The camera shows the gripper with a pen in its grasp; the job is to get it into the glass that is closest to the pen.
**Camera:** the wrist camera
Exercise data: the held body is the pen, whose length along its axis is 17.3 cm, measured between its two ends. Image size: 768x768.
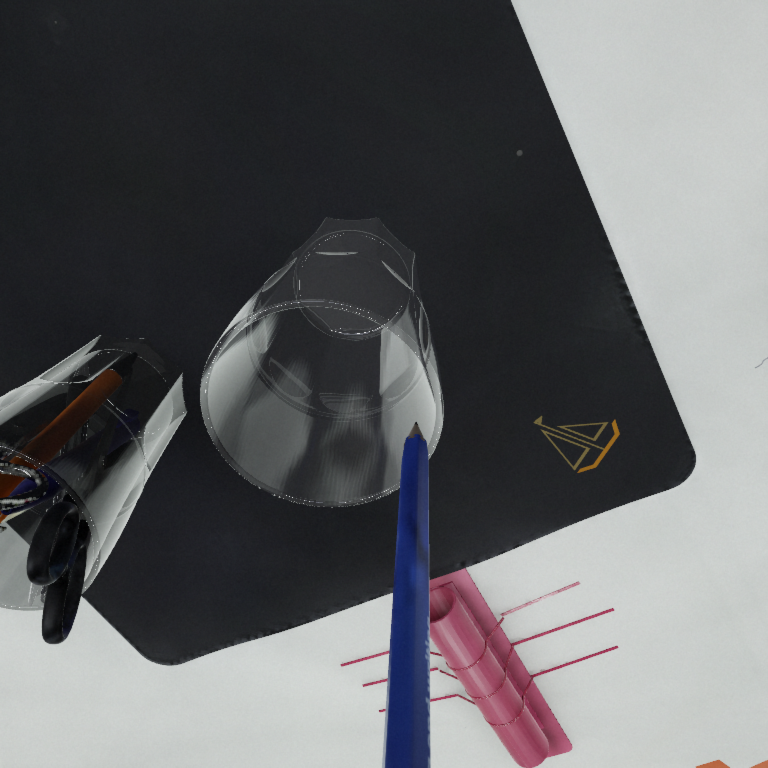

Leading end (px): (416, 422)
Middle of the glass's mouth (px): (321, 413)
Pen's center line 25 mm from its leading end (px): (414, 460)
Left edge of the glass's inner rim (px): (206, 398)
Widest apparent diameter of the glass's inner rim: 230 px
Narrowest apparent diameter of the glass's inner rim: 192 px
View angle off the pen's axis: 26°
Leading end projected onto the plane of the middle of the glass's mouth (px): (416, 419)

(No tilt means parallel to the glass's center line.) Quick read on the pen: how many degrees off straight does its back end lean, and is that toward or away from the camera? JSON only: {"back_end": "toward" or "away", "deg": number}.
{"back_end": "toward", "deg": 7}

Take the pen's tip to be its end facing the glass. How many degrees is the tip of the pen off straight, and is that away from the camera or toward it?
7°, away from the camera

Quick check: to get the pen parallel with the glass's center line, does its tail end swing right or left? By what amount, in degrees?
1° right
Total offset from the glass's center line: 30 mm
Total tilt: 7°
